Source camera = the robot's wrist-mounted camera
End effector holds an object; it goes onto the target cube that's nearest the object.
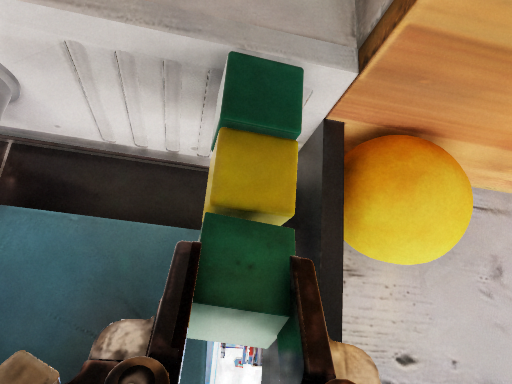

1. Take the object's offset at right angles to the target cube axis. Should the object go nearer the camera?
No
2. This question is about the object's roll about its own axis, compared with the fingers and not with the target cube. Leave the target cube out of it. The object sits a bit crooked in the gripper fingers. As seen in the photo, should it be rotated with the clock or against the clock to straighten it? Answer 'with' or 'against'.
against
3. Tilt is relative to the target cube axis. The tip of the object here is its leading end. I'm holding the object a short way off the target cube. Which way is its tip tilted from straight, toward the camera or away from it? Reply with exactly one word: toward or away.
away
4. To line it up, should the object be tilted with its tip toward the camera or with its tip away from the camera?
Tilt it 22° with its tip toward the camera.
